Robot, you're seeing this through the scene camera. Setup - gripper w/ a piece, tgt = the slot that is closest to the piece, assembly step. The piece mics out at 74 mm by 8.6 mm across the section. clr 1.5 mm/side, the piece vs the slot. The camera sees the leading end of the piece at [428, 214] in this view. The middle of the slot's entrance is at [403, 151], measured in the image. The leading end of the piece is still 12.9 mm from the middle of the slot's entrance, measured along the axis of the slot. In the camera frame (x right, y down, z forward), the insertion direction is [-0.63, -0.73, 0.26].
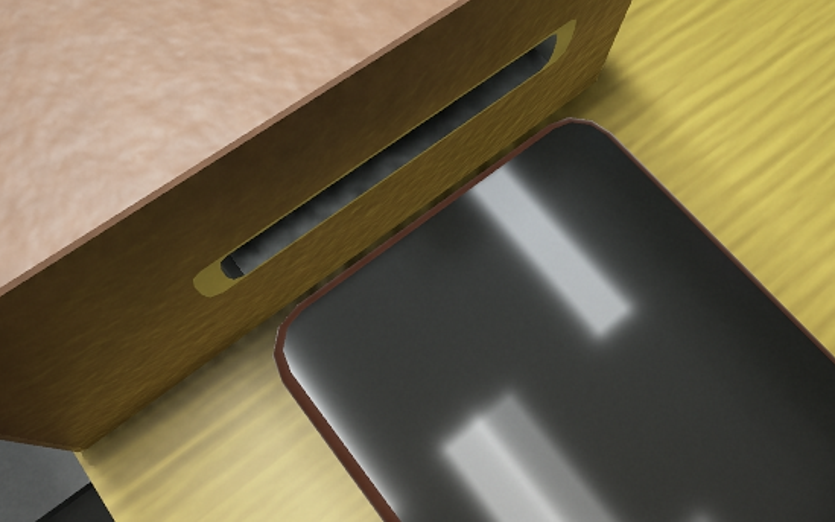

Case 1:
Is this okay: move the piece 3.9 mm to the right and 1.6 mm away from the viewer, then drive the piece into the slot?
Yes. It's already straight, so go ahead.
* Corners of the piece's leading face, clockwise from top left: [270, 319], [565, 108], [556, 129], [277, 331]
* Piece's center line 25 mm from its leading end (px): [521, 320]
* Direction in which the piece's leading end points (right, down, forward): [-0.64, -0.73, 0.26]
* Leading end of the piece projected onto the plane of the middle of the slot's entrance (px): [385, 162]
